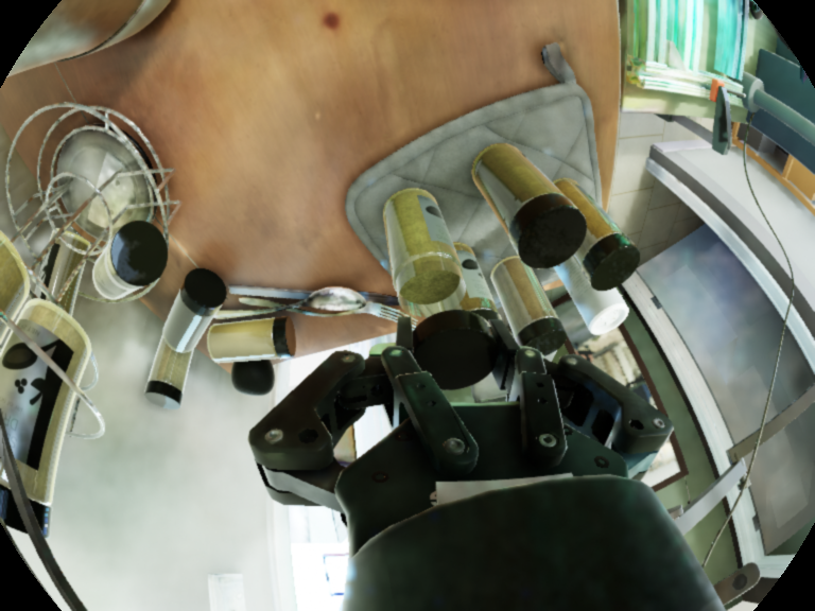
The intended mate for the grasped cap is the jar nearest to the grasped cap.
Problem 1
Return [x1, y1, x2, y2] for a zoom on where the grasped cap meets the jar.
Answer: [360, 230, 560, 430]
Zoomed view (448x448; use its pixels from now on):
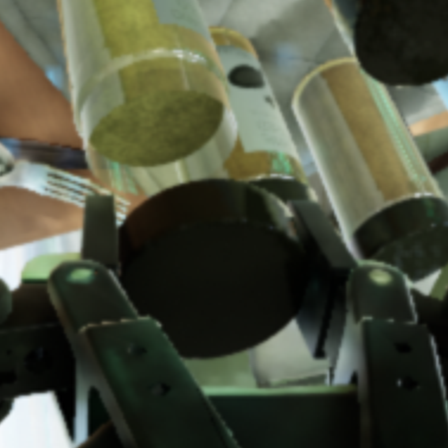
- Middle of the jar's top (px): (156, 121)
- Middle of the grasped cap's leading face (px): (204, 254)
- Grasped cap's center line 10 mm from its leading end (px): (211, 285)
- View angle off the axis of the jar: 48°
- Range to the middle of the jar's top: 18.9 cm
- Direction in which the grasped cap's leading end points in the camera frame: [-0.04, -0.59, 0.81]
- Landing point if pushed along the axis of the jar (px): (170, 119)
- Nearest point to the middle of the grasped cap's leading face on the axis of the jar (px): (188, 257)
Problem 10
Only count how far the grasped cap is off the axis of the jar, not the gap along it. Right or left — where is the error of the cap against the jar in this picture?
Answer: Right
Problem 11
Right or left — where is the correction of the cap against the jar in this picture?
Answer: Left
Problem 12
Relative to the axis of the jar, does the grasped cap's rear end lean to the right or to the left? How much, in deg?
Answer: Left, 2°
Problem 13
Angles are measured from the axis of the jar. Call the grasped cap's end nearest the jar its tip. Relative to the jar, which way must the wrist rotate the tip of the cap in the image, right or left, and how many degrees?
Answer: Left, 2 degrees
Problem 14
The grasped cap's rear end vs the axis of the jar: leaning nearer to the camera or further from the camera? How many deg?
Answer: Nearer, 15°
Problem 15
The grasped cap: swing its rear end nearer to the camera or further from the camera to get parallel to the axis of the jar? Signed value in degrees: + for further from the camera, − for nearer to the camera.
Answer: 15
